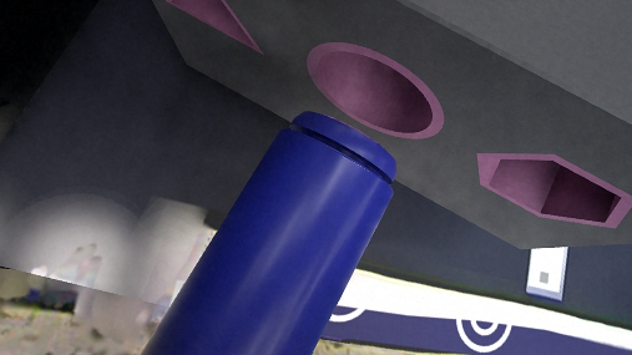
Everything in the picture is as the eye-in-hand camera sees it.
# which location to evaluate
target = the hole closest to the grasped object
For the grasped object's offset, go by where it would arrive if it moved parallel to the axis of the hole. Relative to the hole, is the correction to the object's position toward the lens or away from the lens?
Away from the lens

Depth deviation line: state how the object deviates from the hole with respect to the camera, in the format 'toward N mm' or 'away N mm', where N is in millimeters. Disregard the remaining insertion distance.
toward 5 mm

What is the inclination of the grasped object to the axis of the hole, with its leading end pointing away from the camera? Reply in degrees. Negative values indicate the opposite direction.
-8.0

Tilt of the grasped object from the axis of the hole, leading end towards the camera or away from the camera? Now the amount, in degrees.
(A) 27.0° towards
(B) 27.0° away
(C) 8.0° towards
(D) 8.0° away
C
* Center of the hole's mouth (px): [371, 96]
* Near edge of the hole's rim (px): [388, 66]
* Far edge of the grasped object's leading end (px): [345, 145]
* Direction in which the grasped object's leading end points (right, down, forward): [0.49, -0.87, 0.08]
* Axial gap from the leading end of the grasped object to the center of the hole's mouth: 15 mm
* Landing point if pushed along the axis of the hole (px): [377, 88]
